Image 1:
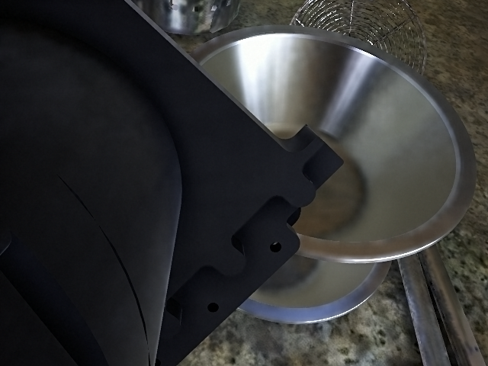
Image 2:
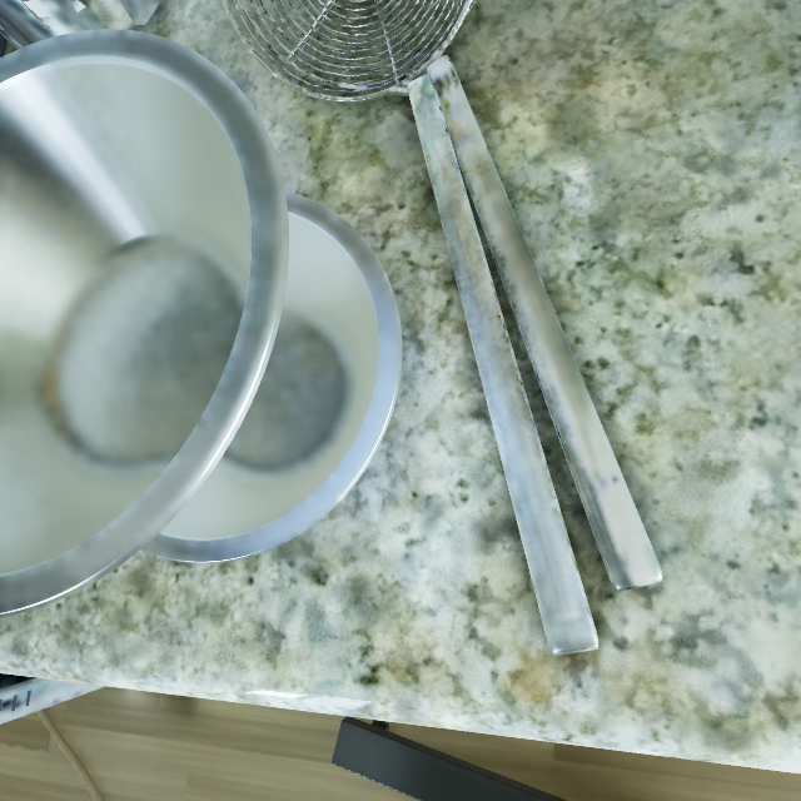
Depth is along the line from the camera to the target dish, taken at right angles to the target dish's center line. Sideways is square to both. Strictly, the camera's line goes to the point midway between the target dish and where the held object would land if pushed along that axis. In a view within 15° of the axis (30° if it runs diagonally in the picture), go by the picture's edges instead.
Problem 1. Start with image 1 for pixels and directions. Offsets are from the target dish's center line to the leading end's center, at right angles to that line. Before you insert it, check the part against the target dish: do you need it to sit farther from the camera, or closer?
Farther
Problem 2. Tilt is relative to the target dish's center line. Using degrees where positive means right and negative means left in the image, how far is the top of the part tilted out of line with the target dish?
-2°
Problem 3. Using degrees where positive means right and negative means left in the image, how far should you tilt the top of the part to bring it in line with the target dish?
2°
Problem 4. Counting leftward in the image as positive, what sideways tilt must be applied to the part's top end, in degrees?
-2°
